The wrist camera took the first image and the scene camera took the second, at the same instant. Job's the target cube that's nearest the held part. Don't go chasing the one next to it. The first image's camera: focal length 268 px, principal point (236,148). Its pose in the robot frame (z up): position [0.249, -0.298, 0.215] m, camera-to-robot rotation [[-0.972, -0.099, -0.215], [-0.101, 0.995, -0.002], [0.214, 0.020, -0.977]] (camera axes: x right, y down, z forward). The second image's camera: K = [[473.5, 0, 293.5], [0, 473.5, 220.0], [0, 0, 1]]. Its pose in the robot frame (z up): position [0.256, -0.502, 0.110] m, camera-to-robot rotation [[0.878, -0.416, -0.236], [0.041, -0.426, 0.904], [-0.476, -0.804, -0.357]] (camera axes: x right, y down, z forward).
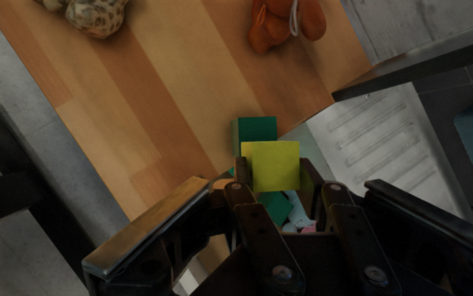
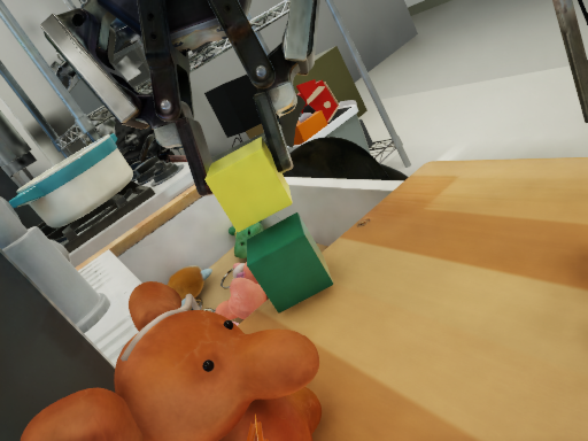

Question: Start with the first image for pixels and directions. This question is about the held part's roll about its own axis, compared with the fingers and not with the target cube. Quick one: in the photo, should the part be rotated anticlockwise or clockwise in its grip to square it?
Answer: It should be rotated clockwise in its grip.
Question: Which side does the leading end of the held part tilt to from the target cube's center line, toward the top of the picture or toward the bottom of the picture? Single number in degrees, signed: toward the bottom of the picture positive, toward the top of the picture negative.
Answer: -1
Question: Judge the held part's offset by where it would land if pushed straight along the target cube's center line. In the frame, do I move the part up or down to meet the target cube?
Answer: up
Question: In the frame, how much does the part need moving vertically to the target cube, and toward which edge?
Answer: 17.5 mm, toward the top edge
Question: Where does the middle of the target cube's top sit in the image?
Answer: (258,137)
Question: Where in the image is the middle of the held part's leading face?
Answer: (261,162)
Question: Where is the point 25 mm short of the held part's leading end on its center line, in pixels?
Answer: (274,166)
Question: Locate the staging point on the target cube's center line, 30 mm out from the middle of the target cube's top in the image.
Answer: (273,136)
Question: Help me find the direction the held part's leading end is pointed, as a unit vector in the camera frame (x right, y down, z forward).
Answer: [-0.20, -0.04, 0.98]
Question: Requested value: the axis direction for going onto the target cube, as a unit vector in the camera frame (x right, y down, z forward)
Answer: [-0.21, -0.02, 0.98]
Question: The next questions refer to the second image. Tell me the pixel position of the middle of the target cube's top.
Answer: (273,237)
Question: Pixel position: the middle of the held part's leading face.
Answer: (264,208)
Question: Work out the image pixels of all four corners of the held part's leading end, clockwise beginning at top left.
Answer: (240,212), (289,186), (293,204), (237,233)
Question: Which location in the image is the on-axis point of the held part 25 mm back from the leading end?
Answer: (239,164)
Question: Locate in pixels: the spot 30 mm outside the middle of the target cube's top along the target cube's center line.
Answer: (239,182)
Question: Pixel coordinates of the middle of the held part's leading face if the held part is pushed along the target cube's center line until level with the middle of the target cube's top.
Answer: (273,222)
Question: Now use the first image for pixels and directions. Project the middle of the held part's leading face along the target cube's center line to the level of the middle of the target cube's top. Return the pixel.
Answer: (258,161)
